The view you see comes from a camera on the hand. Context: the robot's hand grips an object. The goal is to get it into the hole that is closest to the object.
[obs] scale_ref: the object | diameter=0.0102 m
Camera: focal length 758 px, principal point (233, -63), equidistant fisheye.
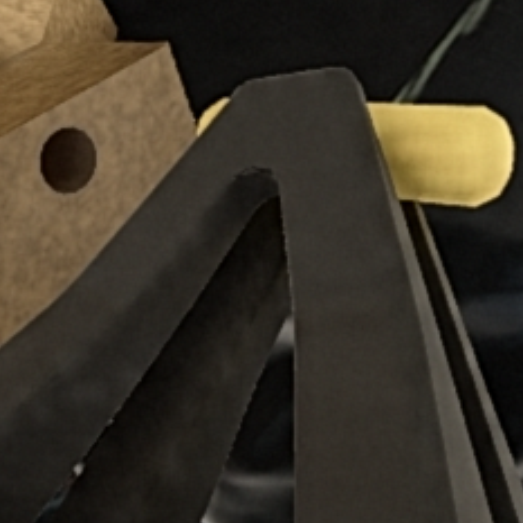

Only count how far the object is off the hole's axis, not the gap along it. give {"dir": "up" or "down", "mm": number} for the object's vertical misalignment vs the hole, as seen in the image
{"dir": "up", "mm": 7.5}
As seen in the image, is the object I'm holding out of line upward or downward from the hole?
upward
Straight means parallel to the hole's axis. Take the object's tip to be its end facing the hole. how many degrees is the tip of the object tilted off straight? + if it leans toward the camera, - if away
+6.9°
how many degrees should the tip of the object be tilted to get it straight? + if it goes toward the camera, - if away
-6.9°
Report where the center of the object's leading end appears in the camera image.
(210, 133)
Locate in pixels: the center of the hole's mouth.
(68, 160)
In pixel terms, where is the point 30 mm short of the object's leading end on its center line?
(425, 153)
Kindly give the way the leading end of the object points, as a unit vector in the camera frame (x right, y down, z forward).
[-0.79, 0.07, 0.61]
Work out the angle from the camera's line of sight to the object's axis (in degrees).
50.6°
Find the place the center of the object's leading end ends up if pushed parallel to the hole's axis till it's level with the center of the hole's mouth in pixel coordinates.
(73, 115)
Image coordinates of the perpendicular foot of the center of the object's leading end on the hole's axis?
(205, 190)
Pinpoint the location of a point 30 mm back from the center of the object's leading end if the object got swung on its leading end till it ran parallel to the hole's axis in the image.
(410, 152)
